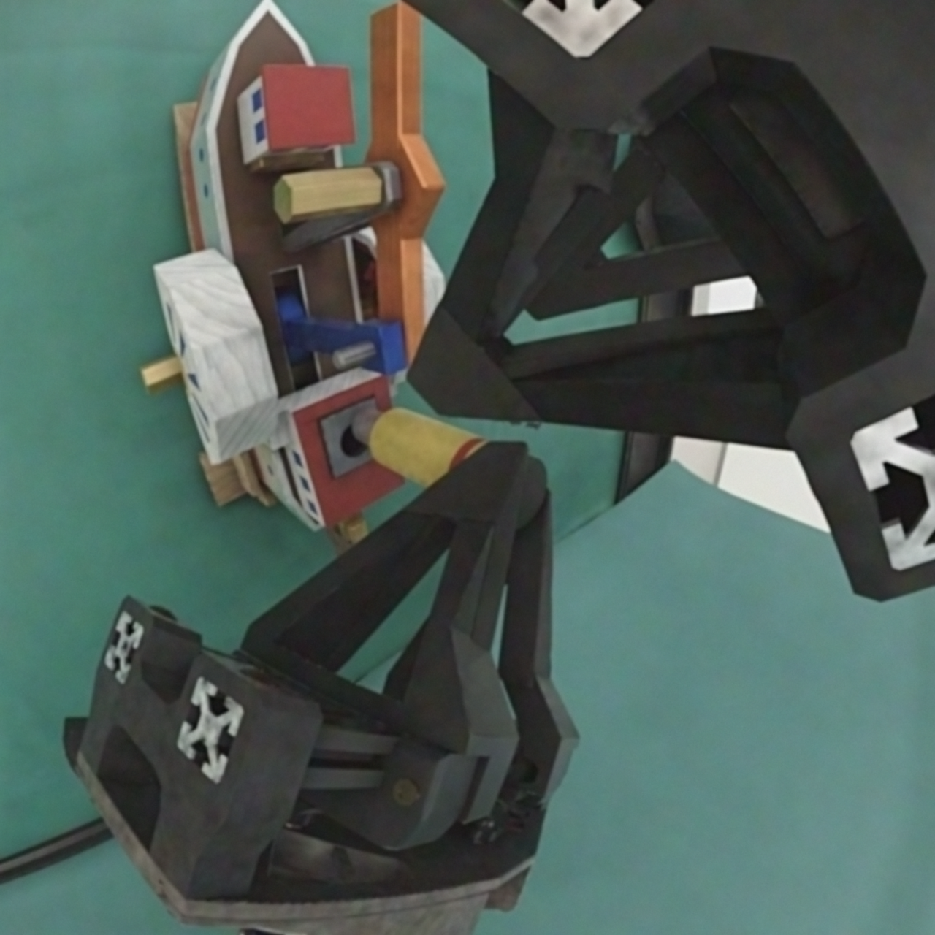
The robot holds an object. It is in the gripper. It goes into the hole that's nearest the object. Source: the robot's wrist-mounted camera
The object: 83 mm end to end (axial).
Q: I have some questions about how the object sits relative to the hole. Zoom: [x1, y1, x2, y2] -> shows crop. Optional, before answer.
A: [310, 370, 450, 510]
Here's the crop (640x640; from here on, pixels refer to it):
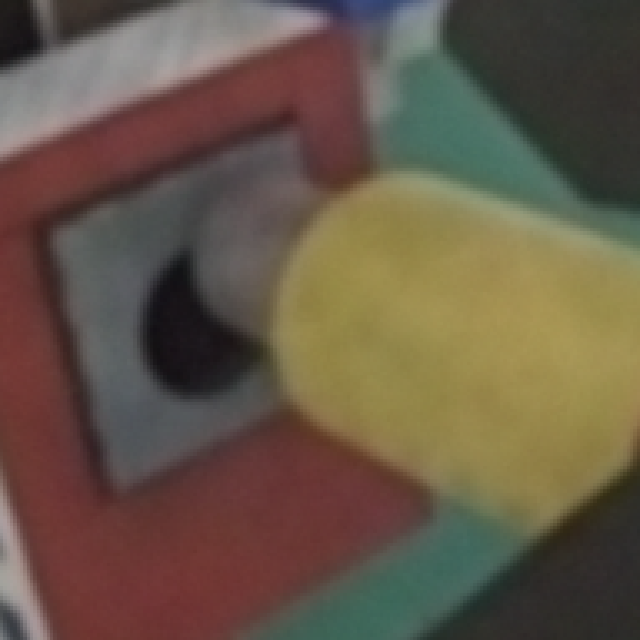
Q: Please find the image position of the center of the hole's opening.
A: (208, 320)
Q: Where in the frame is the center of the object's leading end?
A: (247, 245)
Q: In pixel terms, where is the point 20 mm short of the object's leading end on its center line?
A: (378, 303)
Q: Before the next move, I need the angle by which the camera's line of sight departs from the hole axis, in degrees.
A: 37°
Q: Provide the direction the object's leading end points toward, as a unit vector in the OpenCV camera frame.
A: [-0.70, -0.30, 0.65]
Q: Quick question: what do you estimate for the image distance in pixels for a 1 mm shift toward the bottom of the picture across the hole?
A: 11.3
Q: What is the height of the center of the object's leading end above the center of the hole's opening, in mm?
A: 0.8 mm
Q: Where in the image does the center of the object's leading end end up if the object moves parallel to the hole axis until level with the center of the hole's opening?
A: (242, 243)
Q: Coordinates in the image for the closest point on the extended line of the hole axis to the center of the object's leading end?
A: (213, 322)
